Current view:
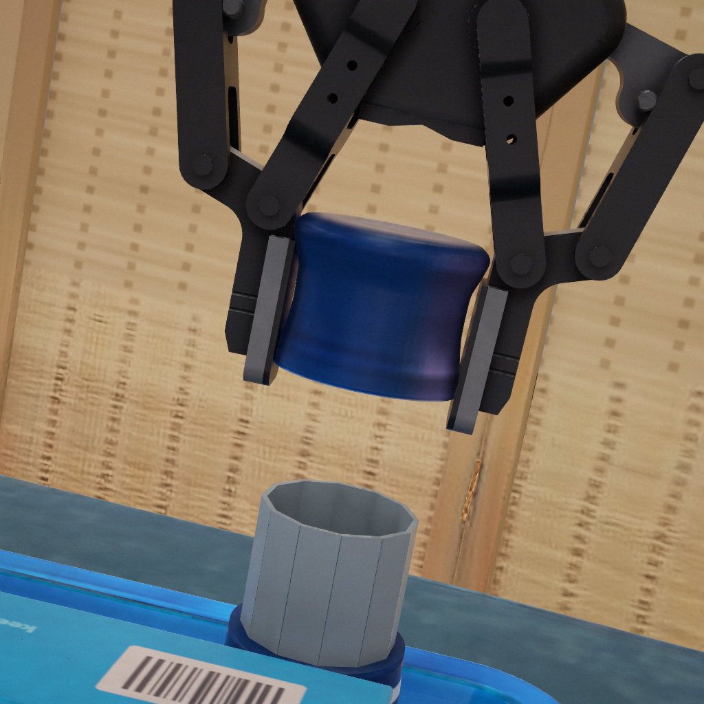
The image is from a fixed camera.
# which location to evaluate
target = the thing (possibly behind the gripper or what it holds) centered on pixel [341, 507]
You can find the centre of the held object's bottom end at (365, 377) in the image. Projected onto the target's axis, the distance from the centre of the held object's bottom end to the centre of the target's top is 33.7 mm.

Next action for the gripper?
Swing the held object's rear end 5 degrees towards the camera, pivoting on its bottom. Move the held object 5 mm towards the camera. Then guide it straight on.
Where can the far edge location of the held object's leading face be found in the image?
(367, 363)
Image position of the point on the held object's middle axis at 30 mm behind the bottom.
(388, 261)
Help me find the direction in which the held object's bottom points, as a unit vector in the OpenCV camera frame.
[-0.19, 0.97, 0.15]
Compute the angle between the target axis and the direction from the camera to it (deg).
71 degrees
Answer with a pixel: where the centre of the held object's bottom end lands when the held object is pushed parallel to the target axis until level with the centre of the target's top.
(342, 501)
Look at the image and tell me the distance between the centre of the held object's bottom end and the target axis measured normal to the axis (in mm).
5 mm
